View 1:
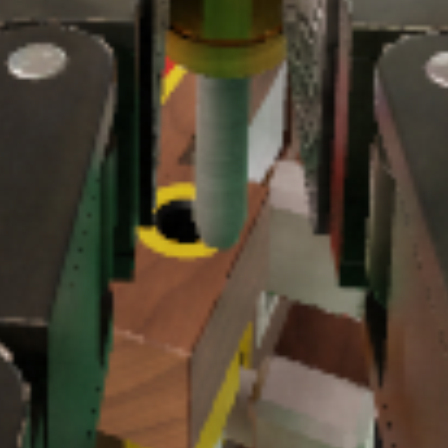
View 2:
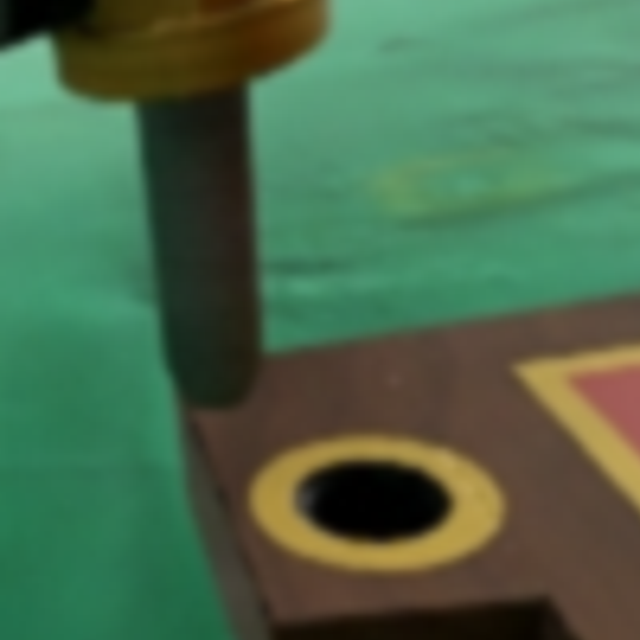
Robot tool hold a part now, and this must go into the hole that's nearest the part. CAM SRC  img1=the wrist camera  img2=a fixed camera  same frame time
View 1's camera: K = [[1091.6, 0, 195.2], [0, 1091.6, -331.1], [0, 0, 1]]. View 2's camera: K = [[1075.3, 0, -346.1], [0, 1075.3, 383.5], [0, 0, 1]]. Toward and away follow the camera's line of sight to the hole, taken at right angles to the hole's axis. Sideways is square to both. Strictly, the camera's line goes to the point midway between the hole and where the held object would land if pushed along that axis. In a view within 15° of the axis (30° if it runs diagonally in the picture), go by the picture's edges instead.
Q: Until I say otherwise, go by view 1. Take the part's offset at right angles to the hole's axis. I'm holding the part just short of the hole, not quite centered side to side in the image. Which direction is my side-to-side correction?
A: Leftward.

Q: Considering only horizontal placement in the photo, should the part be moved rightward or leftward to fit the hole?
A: It should be moved leftward.

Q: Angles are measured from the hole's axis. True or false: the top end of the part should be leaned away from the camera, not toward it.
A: False

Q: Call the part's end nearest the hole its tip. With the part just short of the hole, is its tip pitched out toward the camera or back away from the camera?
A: Out toward the camera

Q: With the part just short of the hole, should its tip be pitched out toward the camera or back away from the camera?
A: Back away from the camera

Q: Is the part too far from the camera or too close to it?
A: Too close to the camera, by 9 mm.
